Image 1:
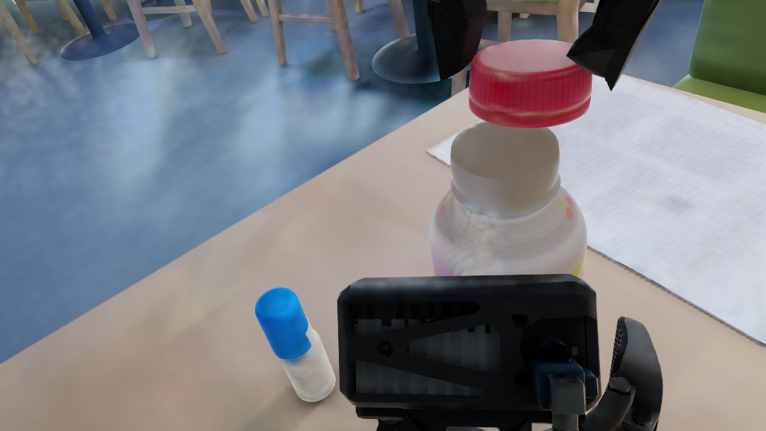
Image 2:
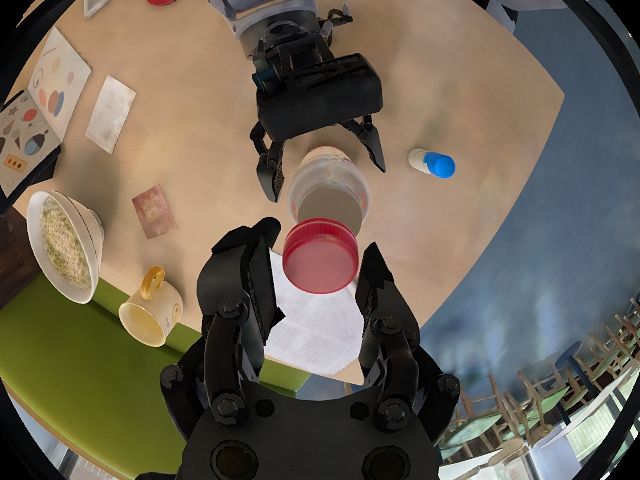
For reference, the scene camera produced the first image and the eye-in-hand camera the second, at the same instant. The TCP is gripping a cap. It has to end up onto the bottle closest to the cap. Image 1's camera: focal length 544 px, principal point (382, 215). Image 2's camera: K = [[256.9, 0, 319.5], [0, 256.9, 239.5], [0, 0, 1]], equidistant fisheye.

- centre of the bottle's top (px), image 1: (503, 145)
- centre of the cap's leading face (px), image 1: (527, 104)
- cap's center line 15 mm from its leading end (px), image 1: (530, 62)
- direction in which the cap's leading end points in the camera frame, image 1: [0.09, 0.83, 0.55]
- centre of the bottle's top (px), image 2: (330, 220)
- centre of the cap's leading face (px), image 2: (320, 249)
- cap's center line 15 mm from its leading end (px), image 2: (320, 265)
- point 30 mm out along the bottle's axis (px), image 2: (331, 242)
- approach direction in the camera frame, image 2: [0.01, -0.41, 0.91]
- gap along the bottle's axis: 9 mm
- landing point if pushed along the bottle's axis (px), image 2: (320, 242)
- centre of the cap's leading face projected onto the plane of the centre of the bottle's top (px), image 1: (527, 125)
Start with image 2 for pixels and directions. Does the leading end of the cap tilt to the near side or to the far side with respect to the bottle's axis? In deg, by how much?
near side, 8.8°
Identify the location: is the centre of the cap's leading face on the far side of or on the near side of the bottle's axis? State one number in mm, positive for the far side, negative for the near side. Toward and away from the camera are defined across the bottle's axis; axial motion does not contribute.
14
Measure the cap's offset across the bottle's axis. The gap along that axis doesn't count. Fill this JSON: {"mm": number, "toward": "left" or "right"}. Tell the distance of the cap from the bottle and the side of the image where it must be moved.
{"mm": 6, "toward": "right"}
